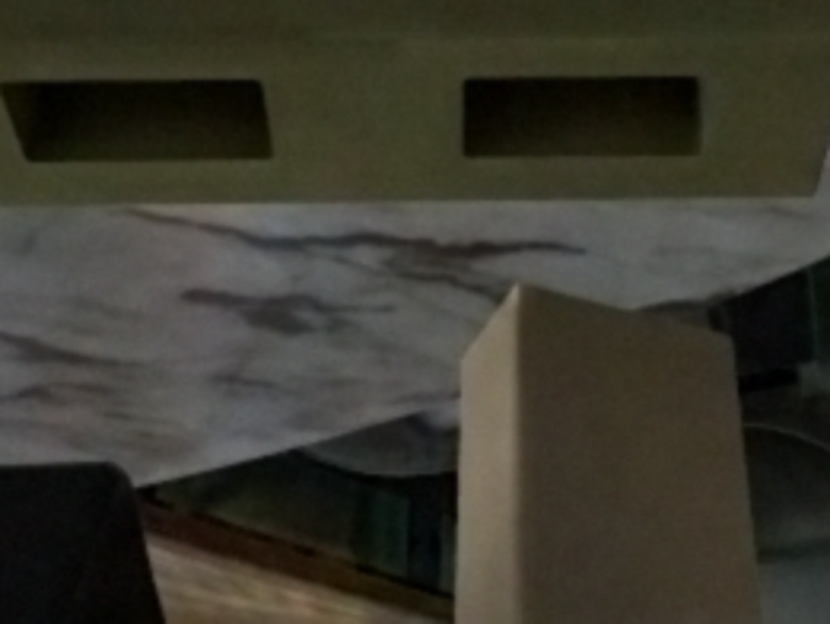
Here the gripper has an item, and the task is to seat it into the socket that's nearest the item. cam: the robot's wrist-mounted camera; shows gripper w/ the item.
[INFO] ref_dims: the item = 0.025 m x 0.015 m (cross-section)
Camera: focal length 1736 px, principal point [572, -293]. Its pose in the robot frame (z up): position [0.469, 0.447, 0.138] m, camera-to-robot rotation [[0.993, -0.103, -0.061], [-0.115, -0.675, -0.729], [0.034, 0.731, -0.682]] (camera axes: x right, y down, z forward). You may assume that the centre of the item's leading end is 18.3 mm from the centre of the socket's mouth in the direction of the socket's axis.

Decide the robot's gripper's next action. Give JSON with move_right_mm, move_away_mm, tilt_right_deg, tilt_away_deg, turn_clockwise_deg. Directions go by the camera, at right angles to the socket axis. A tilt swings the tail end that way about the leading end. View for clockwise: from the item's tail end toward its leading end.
{"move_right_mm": 0.1, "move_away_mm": -14.8, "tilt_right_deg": 0, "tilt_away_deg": 10, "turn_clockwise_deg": -23}
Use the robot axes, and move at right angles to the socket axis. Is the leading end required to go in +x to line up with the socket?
yes
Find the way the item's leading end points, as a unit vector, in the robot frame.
[-0.01, -0.17, -0.99]
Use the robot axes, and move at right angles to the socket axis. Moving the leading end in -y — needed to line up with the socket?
no
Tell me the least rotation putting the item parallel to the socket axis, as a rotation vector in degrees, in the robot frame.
[10, -1, 0]
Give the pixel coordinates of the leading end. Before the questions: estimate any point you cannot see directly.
[596, 344]
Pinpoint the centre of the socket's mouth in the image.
[587, 118]
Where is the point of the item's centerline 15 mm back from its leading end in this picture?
[602, 481]
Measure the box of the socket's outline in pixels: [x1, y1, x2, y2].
[462, 76, 720, 158]
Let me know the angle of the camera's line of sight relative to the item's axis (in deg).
57
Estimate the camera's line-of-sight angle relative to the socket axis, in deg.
60
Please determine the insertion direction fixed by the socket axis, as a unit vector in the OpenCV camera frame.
[-0.03, -0.73, 0.68]
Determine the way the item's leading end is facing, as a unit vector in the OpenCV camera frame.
[-0.02, -0.61, 0.80]
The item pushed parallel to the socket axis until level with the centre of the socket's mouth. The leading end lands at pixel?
[589, 184]
